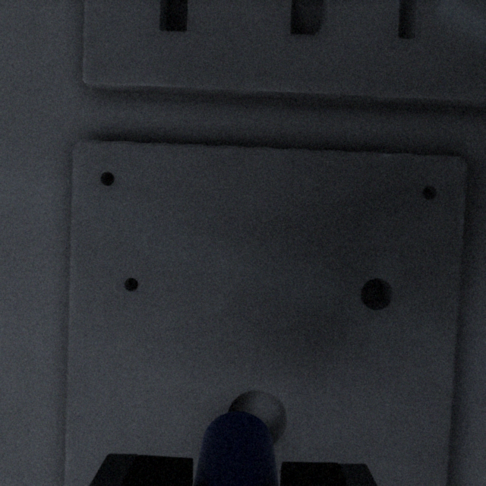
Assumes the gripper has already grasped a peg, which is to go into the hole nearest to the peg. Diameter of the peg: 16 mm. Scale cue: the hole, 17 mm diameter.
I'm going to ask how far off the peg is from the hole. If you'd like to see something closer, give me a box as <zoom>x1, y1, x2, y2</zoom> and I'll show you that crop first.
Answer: <zoom>130, 260, 350, 480</zoom>
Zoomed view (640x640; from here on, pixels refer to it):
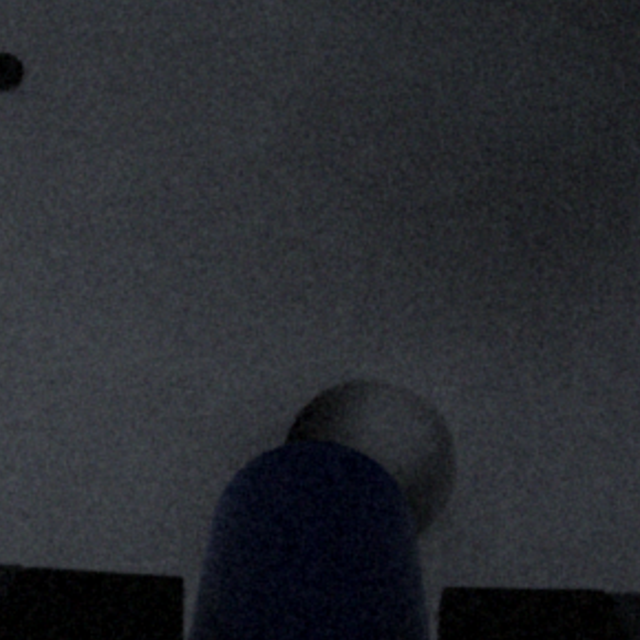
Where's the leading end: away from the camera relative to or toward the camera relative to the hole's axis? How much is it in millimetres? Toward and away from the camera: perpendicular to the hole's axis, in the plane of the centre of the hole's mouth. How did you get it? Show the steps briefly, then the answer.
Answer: Leading end at (313, 540), hole at (370, 465)
Gap along the axis ≈ 29.3 mm
Pushed straight in, it lands at (315, 400)
Its miss has a component of 67.4 px toward the camera
Scale that way ≈ 9.99 px/mm
Offset = 67.4 / 9.99 = 6.7 mm
Final answer: toward, 6.7 mm
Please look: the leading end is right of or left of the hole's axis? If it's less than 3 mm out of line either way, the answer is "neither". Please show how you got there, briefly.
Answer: Leading end at (313, 540), hole at (370, 465)
Gap along the axis ≈ 29.3 mm
Pushed straight in, it lands at (315, 400)
Its miss has a component of 52.4 px left
Scale that way ≈ 10.17 px/mm
Offset = 52.4 / 10.17 = 5.2 mm
Final answer: left
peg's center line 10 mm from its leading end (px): (310, 606)
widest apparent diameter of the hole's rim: 175 px
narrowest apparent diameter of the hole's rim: 170 px
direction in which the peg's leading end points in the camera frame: [0.00, -0.05, 1.00]
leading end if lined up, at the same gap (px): (383, 622)
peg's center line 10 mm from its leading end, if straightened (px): (312, 606)
